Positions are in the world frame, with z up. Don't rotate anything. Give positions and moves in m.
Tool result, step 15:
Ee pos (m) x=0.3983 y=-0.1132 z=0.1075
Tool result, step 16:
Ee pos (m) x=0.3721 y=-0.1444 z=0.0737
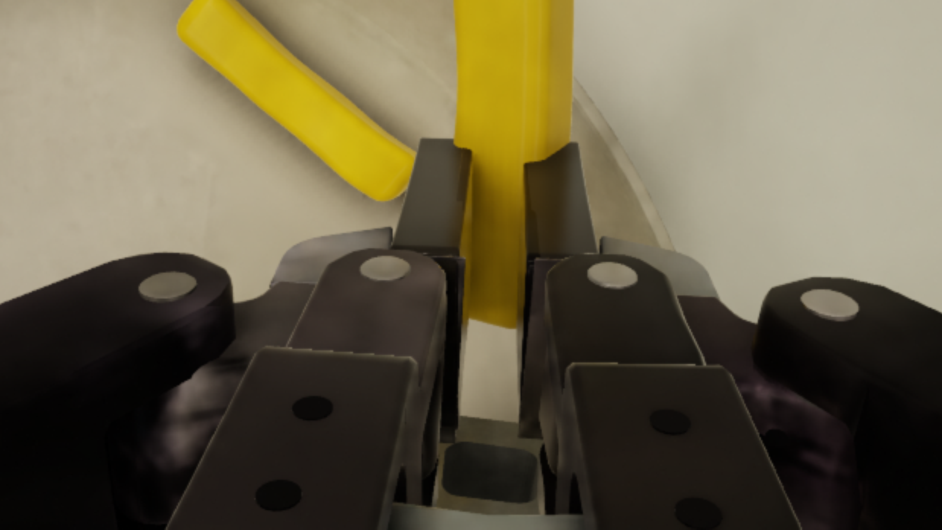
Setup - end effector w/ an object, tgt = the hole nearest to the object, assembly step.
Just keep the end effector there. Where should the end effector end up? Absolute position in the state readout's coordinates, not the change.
x=0.3721 y=-0.1444 z=0.0737
